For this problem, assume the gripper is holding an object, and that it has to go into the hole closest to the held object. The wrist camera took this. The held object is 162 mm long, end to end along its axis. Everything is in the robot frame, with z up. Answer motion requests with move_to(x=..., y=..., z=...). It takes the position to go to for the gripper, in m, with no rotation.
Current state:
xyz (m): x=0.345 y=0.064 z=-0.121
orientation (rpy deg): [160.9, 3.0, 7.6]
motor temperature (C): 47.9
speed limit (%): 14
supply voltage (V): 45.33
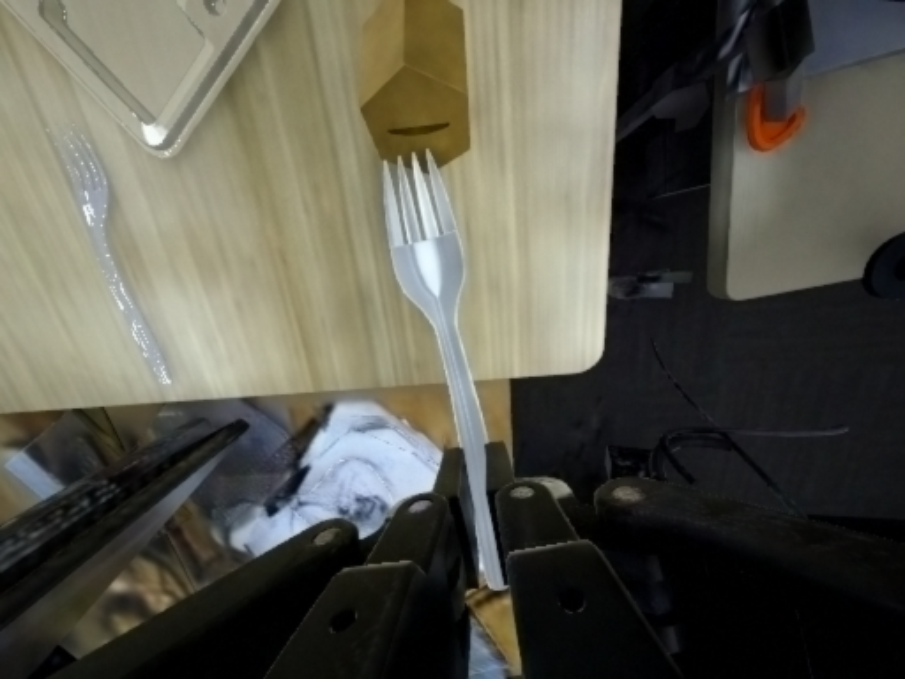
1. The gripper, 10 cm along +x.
move_to(x=0.445, y=0.064, z=-0.121)
